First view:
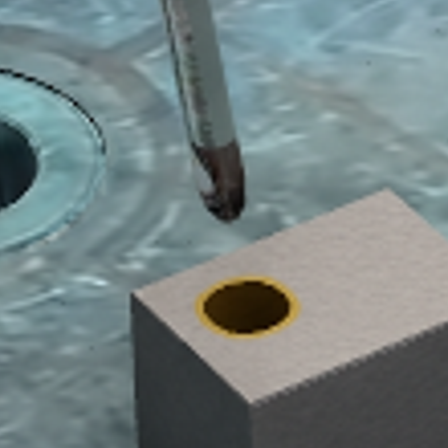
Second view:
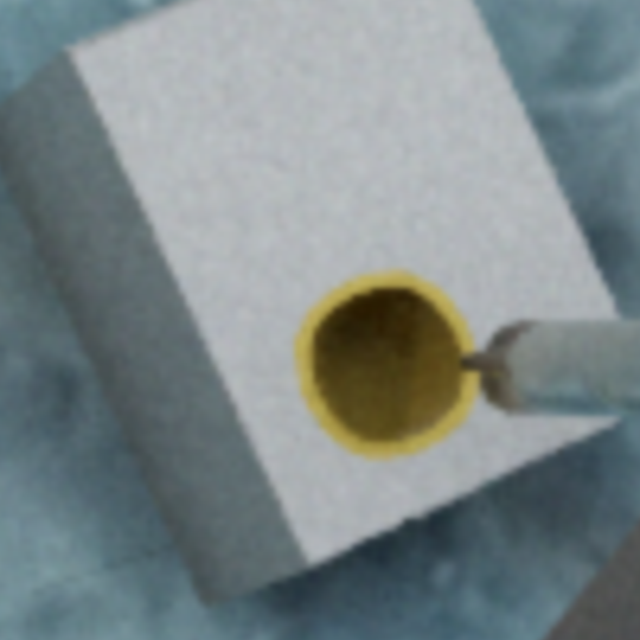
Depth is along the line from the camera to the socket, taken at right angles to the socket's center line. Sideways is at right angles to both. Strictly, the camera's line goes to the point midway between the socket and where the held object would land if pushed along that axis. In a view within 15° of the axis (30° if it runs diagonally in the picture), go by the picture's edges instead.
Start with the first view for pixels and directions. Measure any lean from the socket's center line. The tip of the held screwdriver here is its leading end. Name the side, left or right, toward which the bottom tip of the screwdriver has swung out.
right
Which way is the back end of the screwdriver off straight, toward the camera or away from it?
Toward the camera, by 3°.
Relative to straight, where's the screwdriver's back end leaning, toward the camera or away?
It's leaning toward the camera.
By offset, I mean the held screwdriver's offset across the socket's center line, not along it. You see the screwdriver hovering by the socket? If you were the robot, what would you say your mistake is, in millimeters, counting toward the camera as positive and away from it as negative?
+3 mm
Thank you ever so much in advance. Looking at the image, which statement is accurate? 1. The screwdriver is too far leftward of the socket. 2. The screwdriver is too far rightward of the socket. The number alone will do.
1
